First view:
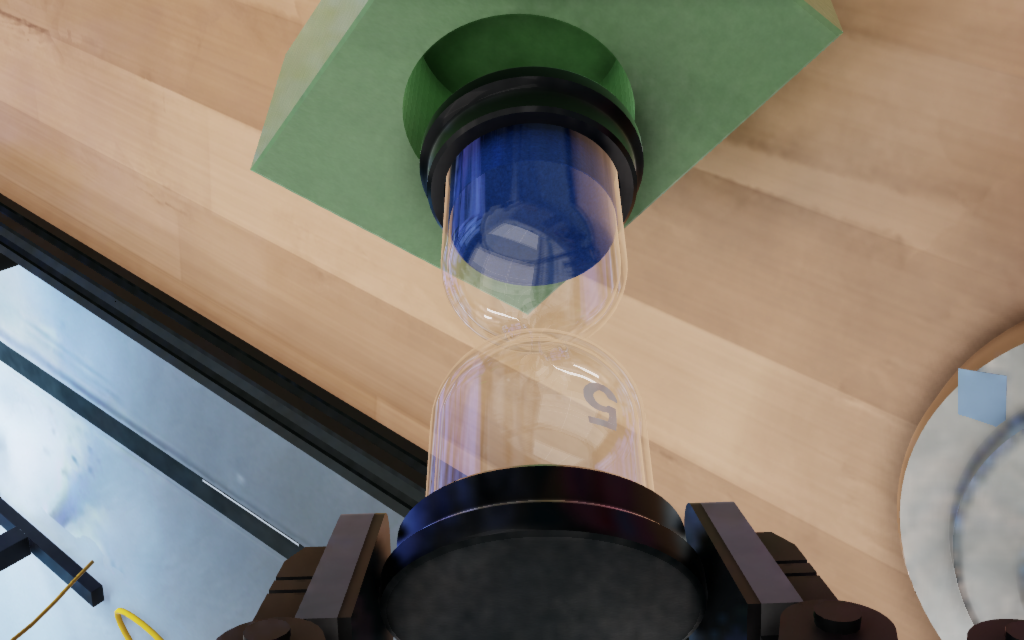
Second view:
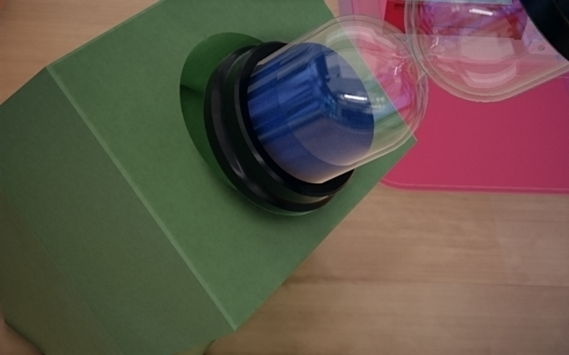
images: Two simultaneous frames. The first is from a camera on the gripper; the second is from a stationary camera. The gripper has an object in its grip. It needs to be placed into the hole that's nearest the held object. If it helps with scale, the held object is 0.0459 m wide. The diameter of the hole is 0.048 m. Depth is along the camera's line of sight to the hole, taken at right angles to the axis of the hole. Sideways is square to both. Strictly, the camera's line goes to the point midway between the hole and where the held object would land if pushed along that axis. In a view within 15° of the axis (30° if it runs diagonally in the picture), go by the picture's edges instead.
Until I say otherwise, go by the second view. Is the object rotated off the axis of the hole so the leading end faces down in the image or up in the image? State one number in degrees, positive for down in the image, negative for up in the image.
-1
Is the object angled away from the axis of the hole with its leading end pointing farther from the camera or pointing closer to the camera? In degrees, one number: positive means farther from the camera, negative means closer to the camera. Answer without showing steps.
0
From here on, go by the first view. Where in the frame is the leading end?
[531, 158]
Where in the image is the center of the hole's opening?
[518, 118]
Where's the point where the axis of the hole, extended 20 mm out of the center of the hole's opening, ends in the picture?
[517, 180]
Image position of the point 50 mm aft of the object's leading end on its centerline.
[535, 339]
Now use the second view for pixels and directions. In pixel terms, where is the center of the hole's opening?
[254, 114]
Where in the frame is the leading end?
[272, 132]
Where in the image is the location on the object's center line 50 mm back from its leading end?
[414, 57]
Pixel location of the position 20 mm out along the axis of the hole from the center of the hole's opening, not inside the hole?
[303, 85]
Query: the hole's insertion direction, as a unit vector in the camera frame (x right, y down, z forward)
[-0.64, 0.32, 0.70]
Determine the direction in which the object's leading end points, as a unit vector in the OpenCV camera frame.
[-0.65, 0.31, 0.69]
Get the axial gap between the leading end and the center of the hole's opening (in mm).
5.1 mm
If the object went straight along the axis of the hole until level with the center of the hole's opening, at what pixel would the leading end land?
[260, 139]
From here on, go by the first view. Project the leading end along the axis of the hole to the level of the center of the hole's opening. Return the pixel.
[531, 143]
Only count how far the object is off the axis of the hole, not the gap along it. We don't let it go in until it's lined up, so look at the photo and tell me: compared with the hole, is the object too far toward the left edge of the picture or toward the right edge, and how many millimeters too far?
Toward the right edge, 2.7 mm
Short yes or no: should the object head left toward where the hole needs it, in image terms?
Yes
